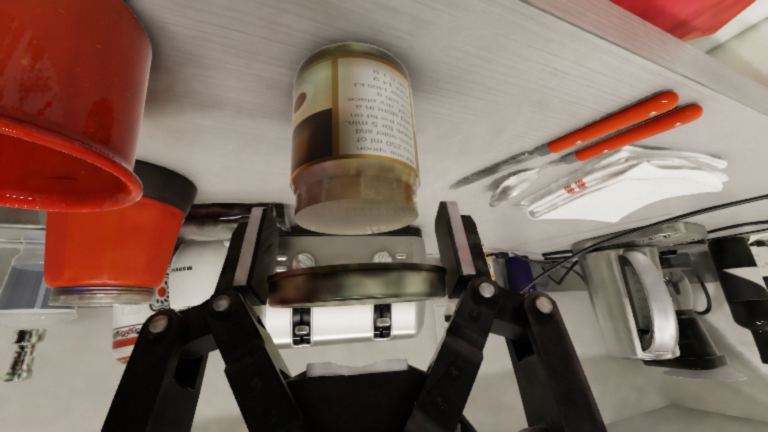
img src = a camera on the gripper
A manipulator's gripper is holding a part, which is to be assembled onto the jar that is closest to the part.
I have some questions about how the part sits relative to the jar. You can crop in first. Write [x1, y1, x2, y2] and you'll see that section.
[150, 30, 540, 420]
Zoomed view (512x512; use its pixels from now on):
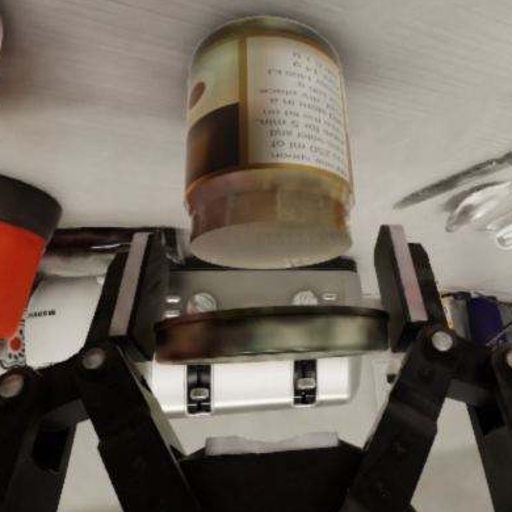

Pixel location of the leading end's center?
[274, 322]

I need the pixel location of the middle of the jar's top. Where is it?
[272, 249]

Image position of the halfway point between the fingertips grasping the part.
[272, 225]

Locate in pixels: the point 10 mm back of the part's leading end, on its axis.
[275, 353]

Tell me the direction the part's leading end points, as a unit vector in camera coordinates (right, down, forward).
[-0.06, -0.96, 0.29]

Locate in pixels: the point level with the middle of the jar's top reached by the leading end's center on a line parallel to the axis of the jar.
[271, 225]

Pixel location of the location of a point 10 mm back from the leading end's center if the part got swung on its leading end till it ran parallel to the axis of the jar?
[275, 353]

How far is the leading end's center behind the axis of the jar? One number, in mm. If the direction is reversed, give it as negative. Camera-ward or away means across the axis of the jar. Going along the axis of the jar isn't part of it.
-29

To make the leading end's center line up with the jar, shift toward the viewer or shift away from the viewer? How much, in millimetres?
Away, 29 mm

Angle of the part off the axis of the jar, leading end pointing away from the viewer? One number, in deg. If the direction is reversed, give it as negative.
-1

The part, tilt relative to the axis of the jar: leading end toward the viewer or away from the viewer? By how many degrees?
Toward, 1 deg
